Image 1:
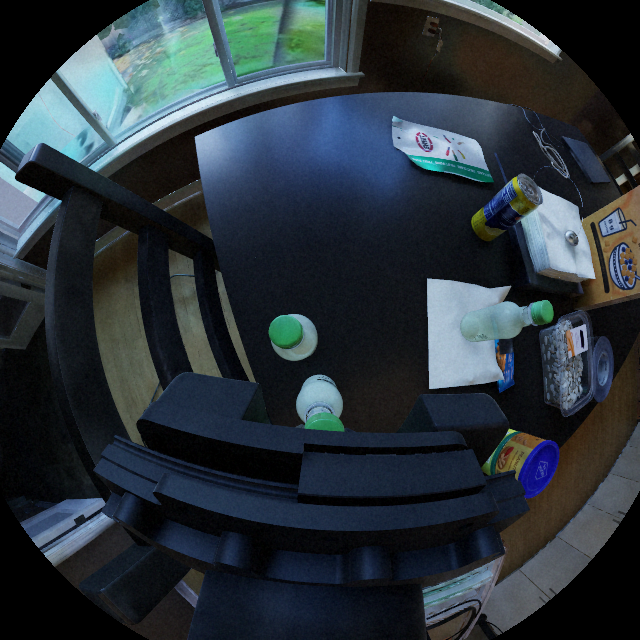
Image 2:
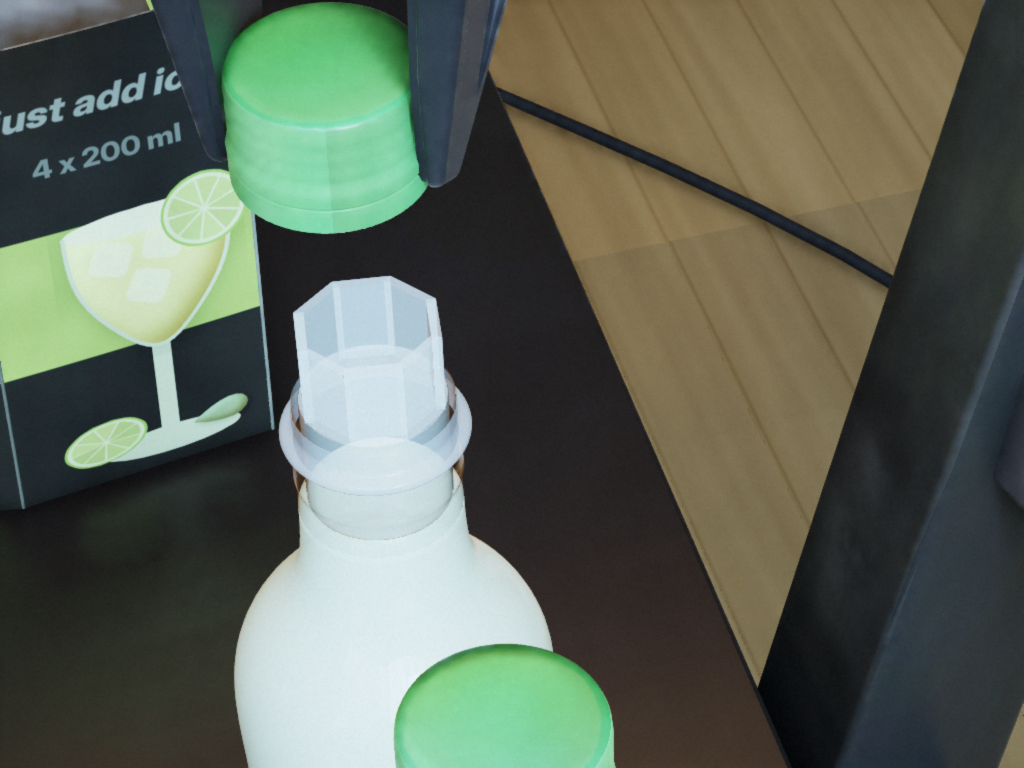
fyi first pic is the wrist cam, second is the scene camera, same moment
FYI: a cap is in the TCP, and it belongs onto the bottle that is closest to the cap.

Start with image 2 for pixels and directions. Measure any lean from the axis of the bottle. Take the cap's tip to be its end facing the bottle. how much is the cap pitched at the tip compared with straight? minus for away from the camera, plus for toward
-3°
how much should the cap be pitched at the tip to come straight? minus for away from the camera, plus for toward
+3°
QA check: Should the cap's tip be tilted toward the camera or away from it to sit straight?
The tip should be tilted 3° toward the camera.
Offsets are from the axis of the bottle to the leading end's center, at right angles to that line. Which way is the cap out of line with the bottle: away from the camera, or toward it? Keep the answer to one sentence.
It is out of line toward the camera.
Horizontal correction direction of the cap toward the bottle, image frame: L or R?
R
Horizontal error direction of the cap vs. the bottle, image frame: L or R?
L
